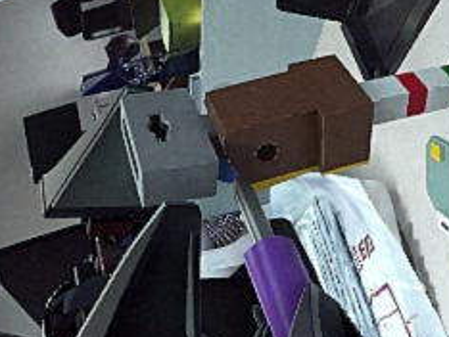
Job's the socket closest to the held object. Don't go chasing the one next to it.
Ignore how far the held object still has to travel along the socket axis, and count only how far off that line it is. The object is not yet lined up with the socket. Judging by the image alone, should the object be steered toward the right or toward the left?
Toward the right
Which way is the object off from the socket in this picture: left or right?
left
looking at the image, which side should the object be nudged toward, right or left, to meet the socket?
right
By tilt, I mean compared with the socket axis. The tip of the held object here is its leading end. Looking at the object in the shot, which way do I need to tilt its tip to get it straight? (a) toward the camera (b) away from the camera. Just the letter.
b
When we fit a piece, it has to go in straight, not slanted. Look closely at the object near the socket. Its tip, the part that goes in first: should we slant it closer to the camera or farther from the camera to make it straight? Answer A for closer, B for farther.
B
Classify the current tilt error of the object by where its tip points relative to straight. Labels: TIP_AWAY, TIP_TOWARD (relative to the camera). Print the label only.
TIP_TOWARD
